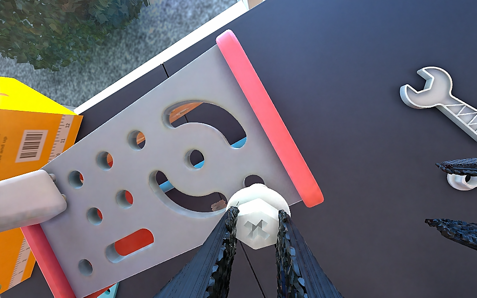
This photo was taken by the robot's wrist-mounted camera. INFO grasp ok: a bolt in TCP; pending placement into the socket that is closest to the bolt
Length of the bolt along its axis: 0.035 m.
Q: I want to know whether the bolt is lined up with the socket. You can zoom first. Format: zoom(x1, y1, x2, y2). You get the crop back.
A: zoom(210, 160, 310, 260)
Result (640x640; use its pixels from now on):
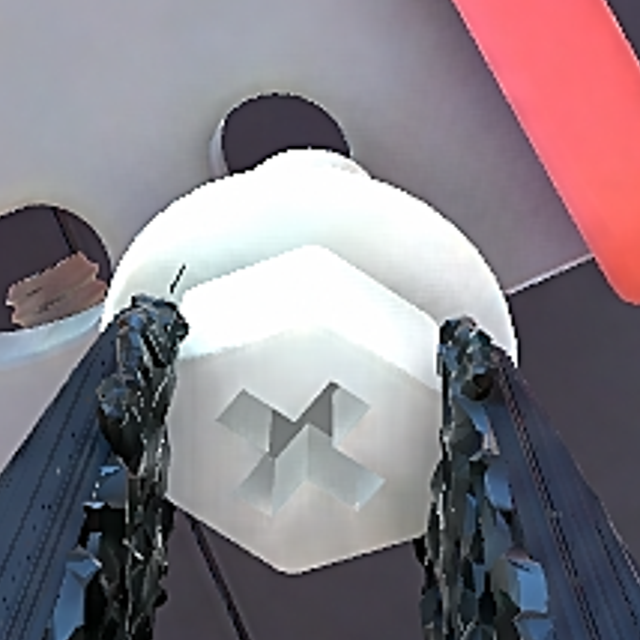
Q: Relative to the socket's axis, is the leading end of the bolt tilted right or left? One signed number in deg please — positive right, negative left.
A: -7
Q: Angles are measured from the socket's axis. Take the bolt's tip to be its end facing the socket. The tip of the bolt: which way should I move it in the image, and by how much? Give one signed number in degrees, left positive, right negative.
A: -7°
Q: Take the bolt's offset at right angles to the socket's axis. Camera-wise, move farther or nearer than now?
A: Nearer
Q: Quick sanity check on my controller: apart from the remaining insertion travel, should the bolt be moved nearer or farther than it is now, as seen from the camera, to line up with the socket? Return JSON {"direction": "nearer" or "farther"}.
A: {"direction": "nearer"}
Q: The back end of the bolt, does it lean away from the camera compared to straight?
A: Yes
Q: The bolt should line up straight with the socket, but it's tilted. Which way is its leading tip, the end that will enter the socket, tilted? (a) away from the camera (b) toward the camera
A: b
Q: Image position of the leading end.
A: (313, 203)
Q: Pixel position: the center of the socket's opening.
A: (279, 165)
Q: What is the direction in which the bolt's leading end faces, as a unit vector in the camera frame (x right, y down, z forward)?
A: [0.13, -0.28, 0.95]
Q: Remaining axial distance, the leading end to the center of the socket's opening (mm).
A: 4.6 mm
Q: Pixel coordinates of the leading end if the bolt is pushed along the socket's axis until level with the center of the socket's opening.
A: (316, 190)
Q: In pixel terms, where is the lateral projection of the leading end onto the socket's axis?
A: (274, 176)
